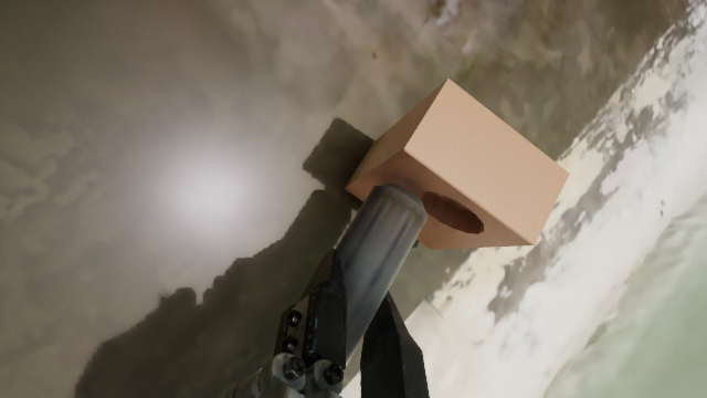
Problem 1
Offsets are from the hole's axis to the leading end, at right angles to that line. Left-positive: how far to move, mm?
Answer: -20.3 mm
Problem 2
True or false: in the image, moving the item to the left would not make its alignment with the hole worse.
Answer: False
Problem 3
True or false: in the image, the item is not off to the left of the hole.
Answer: False
